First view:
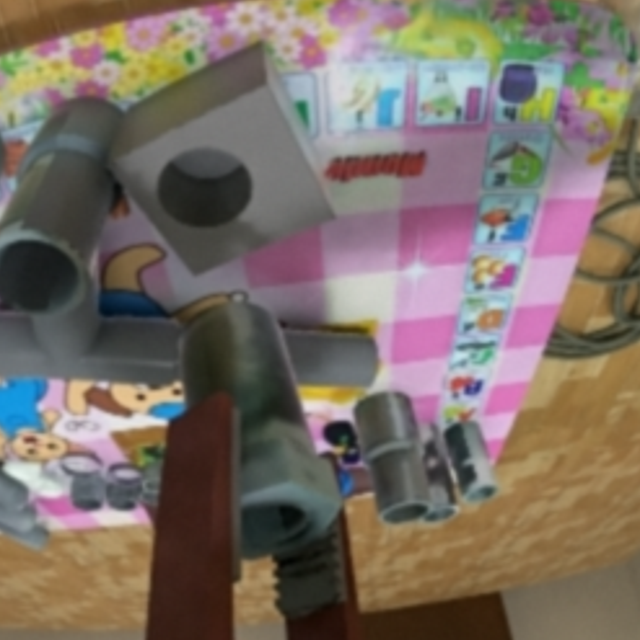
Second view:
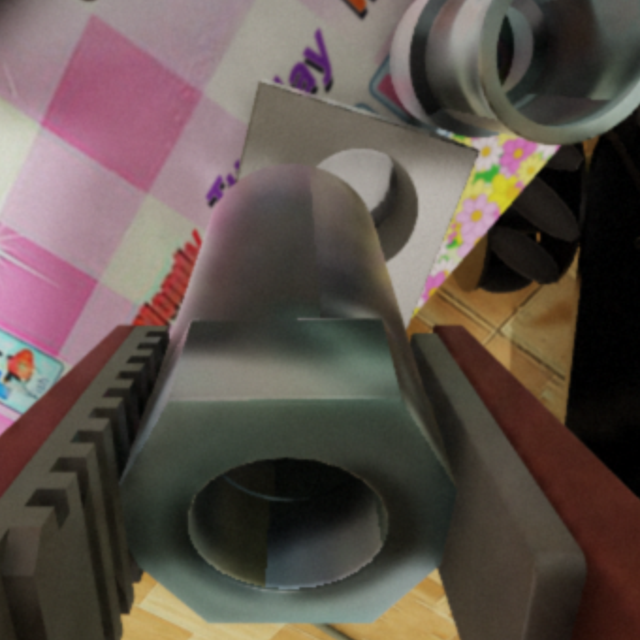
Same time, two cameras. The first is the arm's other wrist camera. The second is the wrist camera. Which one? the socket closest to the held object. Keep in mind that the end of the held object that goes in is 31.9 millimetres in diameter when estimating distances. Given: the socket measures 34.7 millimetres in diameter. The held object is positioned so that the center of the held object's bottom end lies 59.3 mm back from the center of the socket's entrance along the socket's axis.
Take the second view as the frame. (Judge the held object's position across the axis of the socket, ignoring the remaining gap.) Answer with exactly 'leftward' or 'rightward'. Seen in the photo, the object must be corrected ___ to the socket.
rightward
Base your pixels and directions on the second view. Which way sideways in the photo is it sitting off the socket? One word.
left
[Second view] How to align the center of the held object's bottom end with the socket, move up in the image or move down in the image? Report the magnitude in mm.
Down, 5.8 mm
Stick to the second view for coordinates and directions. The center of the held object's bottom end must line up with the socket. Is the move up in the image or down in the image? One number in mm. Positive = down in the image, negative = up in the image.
5.8
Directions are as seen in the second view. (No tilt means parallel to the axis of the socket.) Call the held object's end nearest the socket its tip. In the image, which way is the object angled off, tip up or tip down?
Tip up
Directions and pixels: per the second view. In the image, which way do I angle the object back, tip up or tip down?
Tip down
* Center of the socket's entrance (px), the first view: x=204, y=189
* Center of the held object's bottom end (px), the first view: x=230, y=342
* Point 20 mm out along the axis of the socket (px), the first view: x=202, y=221
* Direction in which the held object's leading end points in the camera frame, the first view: [-0.25, -0.73, 0.64]
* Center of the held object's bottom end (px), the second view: x=291, y=249
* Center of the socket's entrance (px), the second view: x=357, y=212
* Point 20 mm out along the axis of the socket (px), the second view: x=364, y=229
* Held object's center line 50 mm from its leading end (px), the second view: x=288, y=429
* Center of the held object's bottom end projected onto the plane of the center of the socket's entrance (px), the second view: x=292, y=191
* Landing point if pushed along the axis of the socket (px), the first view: x=228, y=226
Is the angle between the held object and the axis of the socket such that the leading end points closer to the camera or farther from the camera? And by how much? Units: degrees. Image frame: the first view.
Farther, 6°
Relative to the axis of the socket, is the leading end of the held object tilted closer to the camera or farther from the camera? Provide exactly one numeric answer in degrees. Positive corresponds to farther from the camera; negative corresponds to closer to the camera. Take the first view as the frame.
6
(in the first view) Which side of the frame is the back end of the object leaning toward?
Right
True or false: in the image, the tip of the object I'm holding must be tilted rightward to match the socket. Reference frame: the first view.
True
